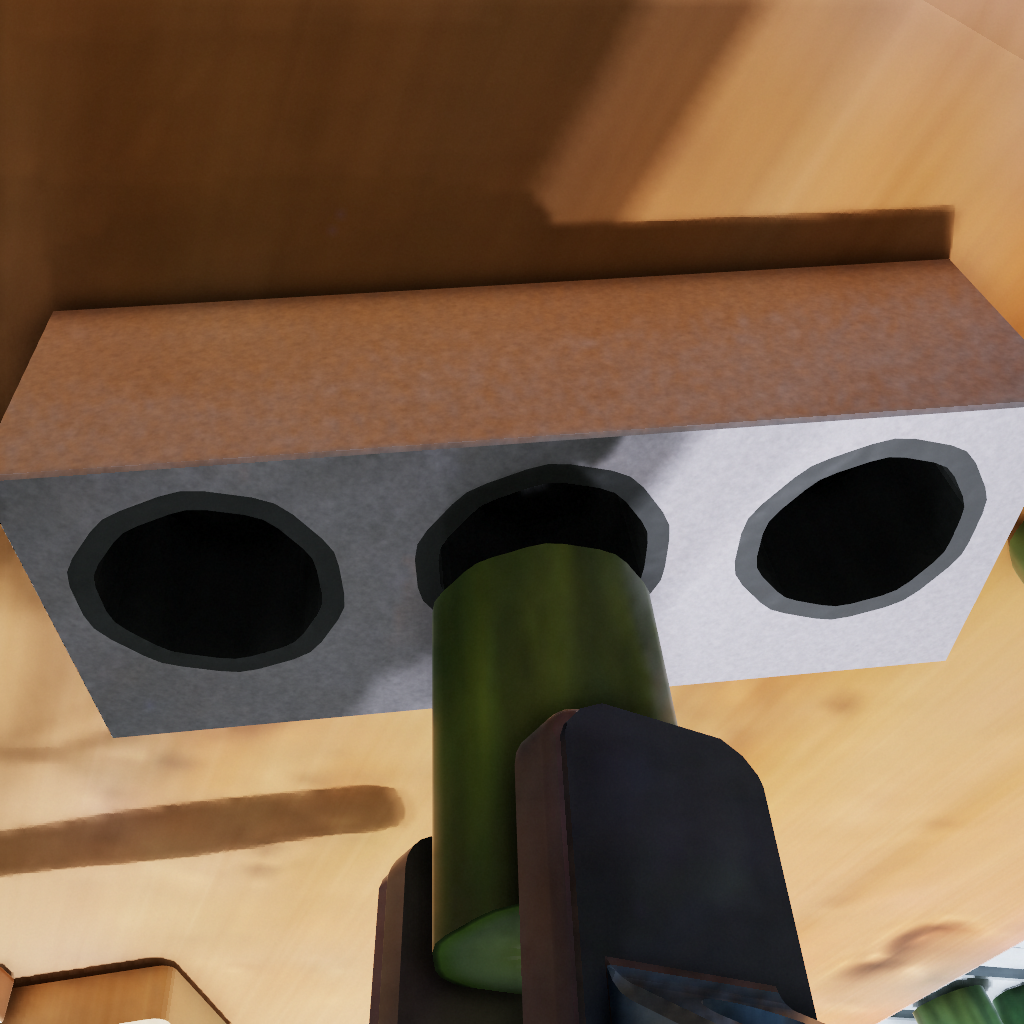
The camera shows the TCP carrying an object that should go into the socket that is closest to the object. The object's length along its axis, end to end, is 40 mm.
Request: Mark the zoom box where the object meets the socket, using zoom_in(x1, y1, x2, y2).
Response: zoom_in(340, 330, 720, 710)
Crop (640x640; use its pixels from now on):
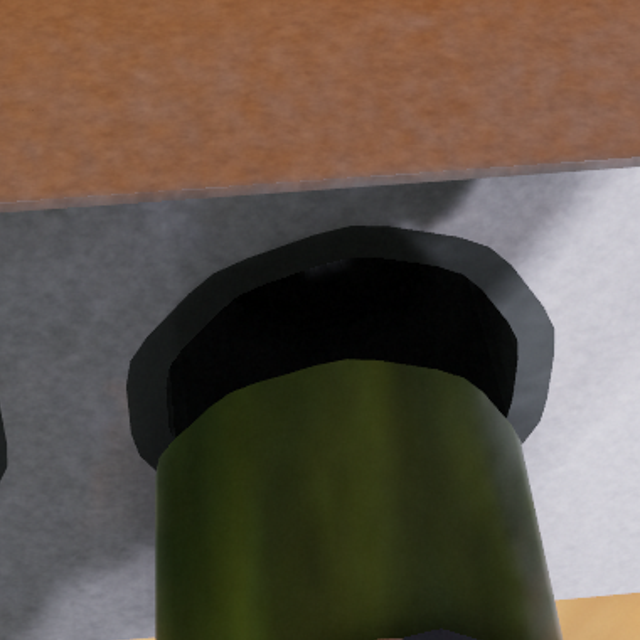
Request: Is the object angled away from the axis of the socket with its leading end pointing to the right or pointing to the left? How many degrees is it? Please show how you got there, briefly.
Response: Leading end at [342, 486]
10 mm back along its center line: [354, 600]
If it were straight, that would be at [361, 597]
The difference has a component of 7.6 px to the left
At about 14.48 px/mm, that's 7.6 / 14.48 = 0.5 mm
Its back end leans asin(0.5 / 10) = 3° that way, so its leading end points to the right
Answer: Right, 3°
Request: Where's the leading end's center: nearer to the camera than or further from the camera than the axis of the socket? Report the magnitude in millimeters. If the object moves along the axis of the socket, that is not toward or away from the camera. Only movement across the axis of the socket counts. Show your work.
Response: Leading end at [342, 486], socket at [346, 392]
Gap along the axis ≈ 9.4 mm
Pushed straight in, it lands at [326, 394]
Its miss has a component of 2.1 px nearer to the camera
Scale that way ≈ 8.77 px/mm
Offset = 2.1 / 8.77 = 0.2 mm
Answer: Nearer, 0.2 mm
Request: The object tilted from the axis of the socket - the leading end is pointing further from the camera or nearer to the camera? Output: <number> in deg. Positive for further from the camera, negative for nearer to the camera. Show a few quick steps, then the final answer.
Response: If it were straight, the object would be seen about 50° from end-on
It's seen about 52° from end-on
Its back end leans 52 - 50 = 2° further from the camera, so its leading end points nearer to the camera
Answer: -2
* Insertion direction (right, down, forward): [-0.11, -0.68, 0.73]
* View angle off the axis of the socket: 47°
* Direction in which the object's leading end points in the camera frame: [-0.06, -0.71, 0.71]
